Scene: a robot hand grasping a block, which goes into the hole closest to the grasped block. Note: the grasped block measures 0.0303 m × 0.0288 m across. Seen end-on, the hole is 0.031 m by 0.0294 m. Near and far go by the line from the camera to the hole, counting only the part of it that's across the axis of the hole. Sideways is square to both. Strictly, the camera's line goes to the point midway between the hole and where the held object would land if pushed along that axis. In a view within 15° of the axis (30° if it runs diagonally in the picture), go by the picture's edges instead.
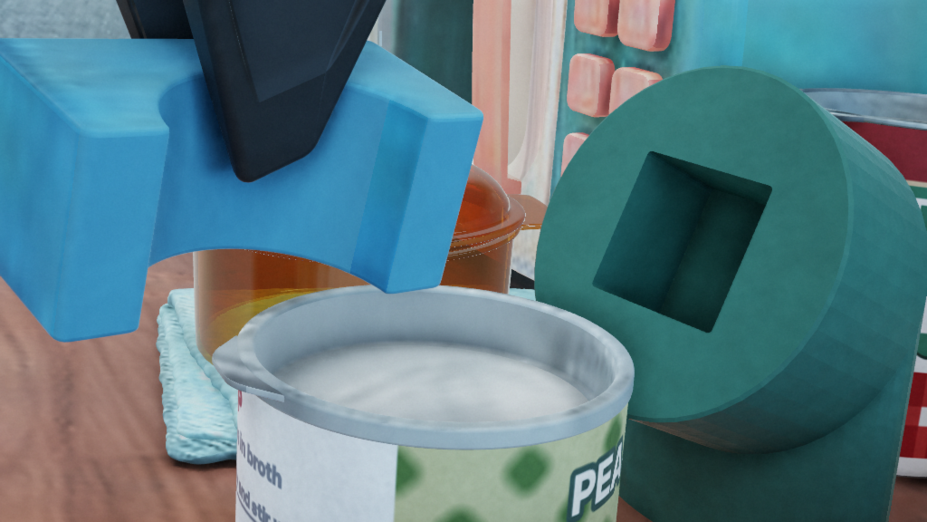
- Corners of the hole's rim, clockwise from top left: (649, 150), (773, 186), (710, 334), (590, 285)
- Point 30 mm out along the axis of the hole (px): (585, 187)
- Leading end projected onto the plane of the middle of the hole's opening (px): (659, 285)
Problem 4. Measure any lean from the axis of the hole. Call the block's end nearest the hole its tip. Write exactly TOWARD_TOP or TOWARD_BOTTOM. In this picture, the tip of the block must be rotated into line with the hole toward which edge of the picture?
TOWARD_BOTTOM
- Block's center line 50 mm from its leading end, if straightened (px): (142, 31)
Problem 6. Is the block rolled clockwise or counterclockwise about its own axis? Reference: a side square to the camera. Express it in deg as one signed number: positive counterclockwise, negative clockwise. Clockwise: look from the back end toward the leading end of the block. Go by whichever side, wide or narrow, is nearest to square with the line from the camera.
-27
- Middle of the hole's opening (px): (678, 238)
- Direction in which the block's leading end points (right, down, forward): [0.76, -0.10, 0.65]
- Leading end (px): (407, 161)
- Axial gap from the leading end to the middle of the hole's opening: 71 mm
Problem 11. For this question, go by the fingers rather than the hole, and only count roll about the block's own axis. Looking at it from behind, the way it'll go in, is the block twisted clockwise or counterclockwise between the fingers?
clockwise
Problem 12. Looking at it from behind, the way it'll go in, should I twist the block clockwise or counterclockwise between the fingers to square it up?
counterclockwise
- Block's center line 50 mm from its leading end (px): (109, 181)
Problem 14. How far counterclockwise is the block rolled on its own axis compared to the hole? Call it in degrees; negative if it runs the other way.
-12
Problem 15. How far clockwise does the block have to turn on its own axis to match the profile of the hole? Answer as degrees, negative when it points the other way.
-12
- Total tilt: 23 degrees
